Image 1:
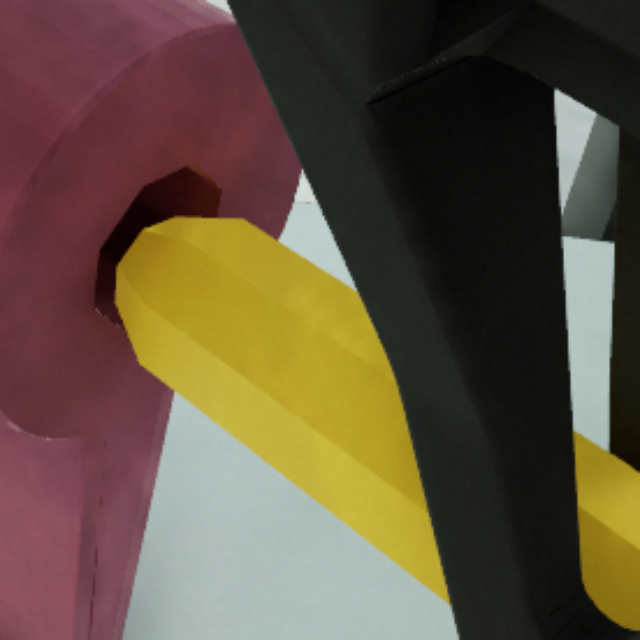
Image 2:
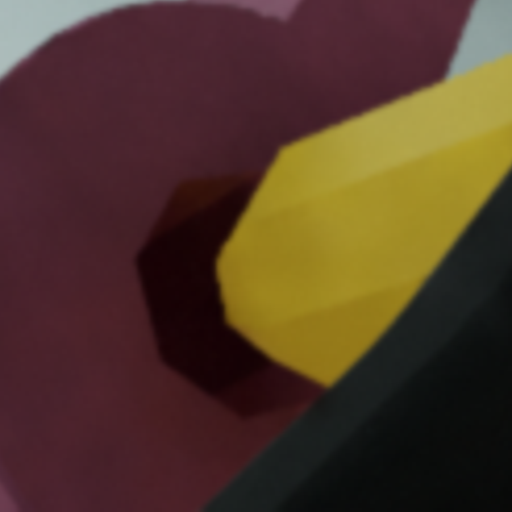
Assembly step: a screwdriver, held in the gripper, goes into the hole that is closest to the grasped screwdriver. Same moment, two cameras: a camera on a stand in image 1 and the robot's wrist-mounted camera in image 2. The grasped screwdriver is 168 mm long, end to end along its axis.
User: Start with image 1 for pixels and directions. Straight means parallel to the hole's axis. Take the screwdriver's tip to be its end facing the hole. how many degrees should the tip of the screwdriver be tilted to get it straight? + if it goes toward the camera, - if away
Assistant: +7°

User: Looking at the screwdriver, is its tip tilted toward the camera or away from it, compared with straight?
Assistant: away

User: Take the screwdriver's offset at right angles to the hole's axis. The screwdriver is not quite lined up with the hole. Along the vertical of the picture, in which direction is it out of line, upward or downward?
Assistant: Downward

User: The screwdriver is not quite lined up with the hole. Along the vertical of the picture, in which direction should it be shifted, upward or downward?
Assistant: Upward

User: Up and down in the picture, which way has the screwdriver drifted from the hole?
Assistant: Down
